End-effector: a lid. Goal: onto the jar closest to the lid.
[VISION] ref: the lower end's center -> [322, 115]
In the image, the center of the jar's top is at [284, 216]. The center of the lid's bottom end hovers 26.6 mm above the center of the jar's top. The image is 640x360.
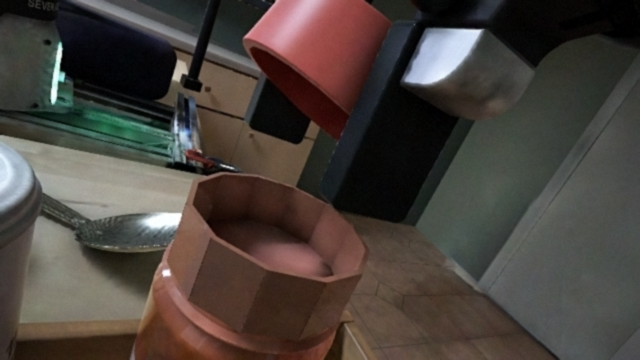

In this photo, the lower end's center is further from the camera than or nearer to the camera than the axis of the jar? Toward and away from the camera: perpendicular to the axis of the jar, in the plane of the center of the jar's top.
further
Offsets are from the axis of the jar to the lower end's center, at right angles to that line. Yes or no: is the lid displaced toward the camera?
No
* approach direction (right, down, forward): [-0.39, 0.87, 0.29]
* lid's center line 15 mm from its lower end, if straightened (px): [344, 63]
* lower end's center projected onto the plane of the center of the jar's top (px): [287, 197]
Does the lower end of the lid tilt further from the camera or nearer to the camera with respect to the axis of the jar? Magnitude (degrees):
15° nearer
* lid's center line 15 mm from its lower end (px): [357, 74]
